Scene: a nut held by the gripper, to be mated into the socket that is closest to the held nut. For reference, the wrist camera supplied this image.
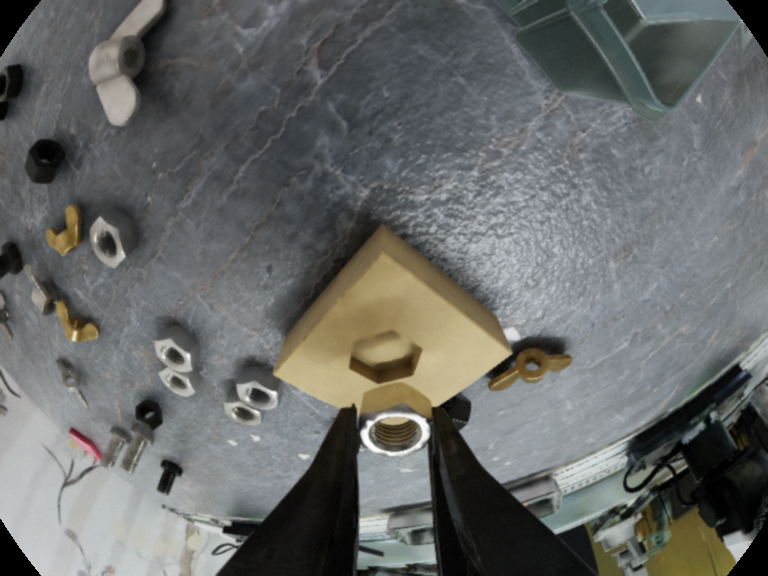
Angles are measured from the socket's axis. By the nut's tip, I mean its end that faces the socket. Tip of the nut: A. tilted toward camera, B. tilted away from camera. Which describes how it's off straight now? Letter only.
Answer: B

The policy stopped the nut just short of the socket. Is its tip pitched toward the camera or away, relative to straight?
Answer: Its tip is pitched away from the camera.

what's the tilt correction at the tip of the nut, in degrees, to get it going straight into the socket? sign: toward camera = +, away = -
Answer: +12°

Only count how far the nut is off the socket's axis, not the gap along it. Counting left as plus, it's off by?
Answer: -2.9 mm

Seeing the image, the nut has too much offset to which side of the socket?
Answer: The right

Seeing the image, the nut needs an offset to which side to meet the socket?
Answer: The left

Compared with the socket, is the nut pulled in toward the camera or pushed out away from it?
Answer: Pushed out

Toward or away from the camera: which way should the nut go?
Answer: Toward the camera
